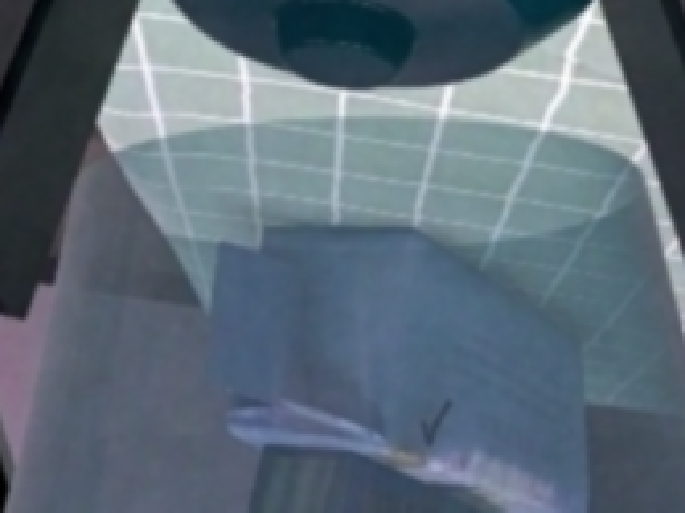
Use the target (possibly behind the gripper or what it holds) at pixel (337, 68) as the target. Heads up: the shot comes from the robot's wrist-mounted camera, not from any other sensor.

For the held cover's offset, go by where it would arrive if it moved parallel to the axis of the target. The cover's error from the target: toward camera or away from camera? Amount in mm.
Away from camera, 9.3 mm.

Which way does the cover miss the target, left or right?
right

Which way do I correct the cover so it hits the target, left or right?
left

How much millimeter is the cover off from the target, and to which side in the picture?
3.2 mm to the right

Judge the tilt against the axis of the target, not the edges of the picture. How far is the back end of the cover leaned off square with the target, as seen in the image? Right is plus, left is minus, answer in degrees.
9°

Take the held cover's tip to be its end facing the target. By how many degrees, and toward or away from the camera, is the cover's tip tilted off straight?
4 degrees, toward the camera.

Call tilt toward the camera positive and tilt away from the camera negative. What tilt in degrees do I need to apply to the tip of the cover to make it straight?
-4°
